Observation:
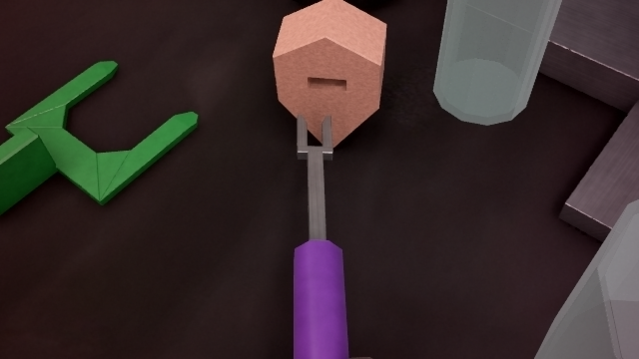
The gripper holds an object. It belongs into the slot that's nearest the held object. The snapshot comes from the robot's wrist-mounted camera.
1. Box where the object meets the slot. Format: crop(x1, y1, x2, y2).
crop(250, 0, 450, 200)
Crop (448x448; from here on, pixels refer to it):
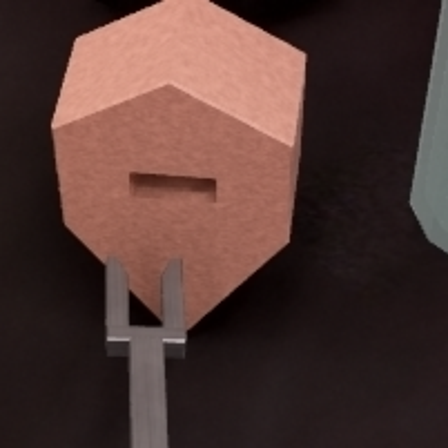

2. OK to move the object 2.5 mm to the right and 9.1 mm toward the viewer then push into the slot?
No. Tilt the object's back end 9 deg to the left and 8 deg away from the viewer, pivoting on its leading end. Turn it 6 deg anticlockwise, as seen from its back end. Then make that move, and slide it straight in.

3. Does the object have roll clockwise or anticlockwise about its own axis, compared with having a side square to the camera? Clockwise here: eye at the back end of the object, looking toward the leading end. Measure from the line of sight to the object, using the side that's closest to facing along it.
clockwise
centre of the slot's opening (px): (172, 187)
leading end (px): (143, 264)
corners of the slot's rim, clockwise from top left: (128, 171), (216, 178), (216, 203), (130, 196)
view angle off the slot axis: 45 deg
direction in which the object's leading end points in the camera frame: [-0.03, -0.73, 0.68]
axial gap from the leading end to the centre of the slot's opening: 11.8 mm
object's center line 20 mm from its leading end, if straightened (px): (126, 347)
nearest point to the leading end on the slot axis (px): (163, 234)
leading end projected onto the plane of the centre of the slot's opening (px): (153, 218)
